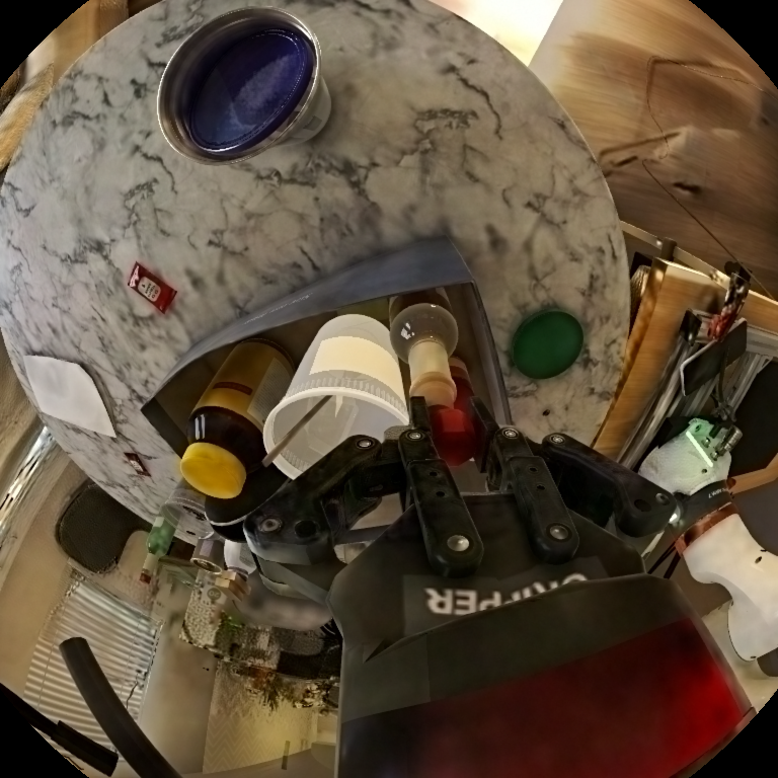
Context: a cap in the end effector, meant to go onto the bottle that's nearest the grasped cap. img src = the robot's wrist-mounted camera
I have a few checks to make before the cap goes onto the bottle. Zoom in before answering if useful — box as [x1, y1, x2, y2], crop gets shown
[390, 380, 500, 490]
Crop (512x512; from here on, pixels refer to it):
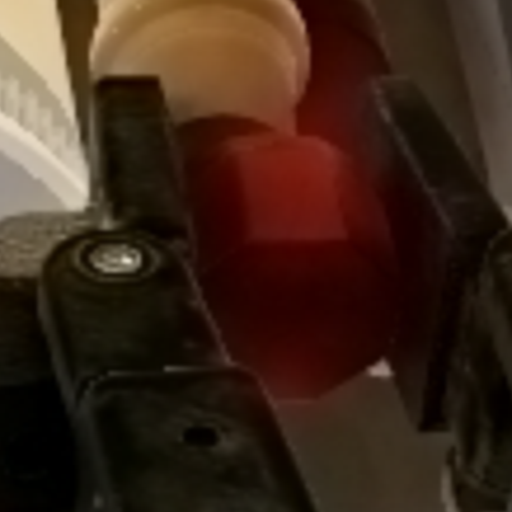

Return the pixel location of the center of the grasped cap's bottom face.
(263,221)

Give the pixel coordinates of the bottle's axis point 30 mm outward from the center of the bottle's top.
(246,384)

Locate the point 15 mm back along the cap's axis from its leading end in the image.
(283,327)

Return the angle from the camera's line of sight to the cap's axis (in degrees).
44°

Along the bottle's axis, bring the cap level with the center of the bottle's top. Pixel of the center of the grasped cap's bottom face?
(249,140)

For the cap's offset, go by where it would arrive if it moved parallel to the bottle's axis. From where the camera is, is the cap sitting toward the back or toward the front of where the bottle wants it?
front

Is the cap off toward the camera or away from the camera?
toward the camera

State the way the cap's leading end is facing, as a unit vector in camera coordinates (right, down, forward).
[0.00, -0.60, 0.80]

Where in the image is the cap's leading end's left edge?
(148,240)

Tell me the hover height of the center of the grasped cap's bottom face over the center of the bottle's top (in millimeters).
12.5 mm

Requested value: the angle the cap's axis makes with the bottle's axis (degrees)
1°
